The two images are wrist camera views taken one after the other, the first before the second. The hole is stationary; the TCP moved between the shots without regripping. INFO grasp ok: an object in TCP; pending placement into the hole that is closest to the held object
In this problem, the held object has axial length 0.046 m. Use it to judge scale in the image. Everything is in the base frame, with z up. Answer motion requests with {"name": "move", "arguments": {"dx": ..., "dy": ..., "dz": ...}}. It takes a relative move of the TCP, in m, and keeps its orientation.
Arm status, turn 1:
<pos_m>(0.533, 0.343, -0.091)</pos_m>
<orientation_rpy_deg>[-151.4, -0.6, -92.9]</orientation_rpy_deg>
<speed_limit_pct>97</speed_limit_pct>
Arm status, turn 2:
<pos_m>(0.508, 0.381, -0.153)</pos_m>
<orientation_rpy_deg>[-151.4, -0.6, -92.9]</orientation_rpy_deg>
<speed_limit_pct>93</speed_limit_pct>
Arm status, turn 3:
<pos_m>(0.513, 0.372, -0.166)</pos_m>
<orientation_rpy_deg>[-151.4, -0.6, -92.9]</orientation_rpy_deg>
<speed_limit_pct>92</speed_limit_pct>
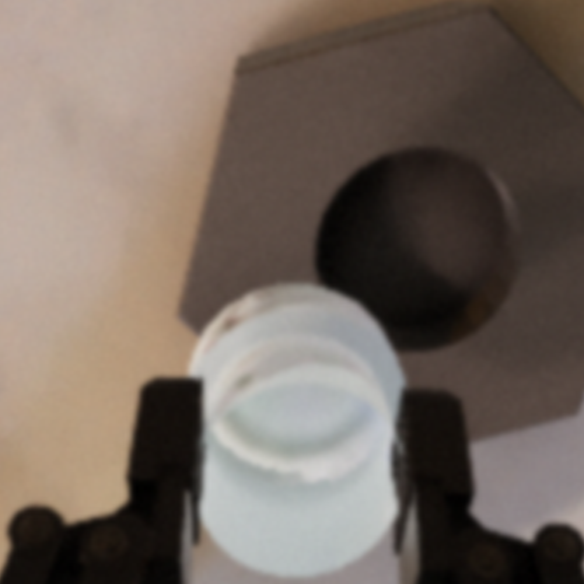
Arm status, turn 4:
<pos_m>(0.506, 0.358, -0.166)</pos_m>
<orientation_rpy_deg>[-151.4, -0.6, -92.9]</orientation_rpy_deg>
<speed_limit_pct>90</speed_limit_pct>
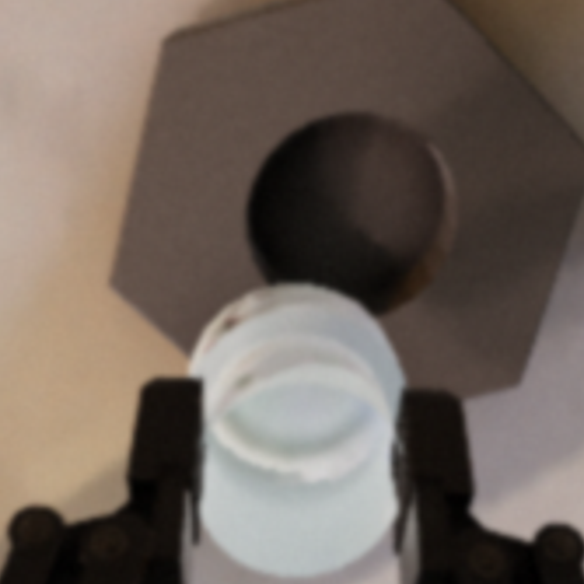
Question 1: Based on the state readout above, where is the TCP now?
(0.506, 0.358, -0.166)

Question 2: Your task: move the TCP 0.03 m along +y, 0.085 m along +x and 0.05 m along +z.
{"name": "move", "arguments": {"dx": 0.085, "dy": 0.030, "dz": 0.050}}

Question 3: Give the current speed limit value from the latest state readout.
90%

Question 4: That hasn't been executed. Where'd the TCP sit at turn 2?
(0.508, 0.381, -0.153)
